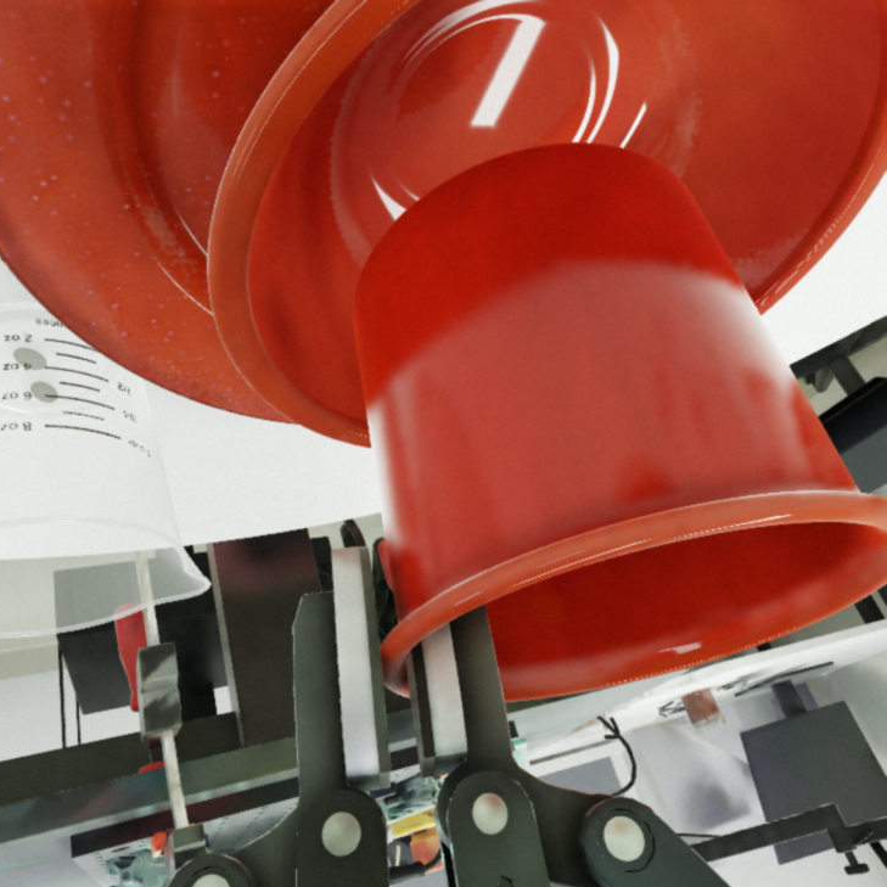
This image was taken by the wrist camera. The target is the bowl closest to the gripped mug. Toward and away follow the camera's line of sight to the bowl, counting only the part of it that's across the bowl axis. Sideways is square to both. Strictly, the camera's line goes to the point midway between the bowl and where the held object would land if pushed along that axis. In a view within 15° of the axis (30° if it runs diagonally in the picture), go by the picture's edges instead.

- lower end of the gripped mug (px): (523, 292)
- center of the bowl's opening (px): (561, 266)
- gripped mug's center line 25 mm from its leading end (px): (551, 377)
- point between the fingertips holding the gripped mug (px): (383, 564)
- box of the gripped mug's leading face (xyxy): [353, 137, 695, 394]
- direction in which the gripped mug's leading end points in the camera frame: [-0.17, -0.85, 0.49]
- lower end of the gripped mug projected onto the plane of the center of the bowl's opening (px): (513, 270)
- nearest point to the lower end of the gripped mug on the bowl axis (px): (572, 288)
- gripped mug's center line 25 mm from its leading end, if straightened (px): (562, 377)

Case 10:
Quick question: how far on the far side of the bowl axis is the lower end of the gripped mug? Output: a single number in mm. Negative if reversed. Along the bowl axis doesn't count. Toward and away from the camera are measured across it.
-7.7

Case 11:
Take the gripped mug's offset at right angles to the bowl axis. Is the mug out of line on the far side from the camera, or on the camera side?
On the camera side, 7.7 mm.

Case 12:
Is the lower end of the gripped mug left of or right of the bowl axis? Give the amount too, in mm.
10.3 mm left

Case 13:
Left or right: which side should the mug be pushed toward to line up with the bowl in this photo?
right

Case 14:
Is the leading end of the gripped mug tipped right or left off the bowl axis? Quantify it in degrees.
5 deg right

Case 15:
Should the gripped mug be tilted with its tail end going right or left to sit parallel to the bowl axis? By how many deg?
5 deg right

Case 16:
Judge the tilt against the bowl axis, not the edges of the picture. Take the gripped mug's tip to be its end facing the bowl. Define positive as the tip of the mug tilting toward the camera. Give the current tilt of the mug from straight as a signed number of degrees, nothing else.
-4
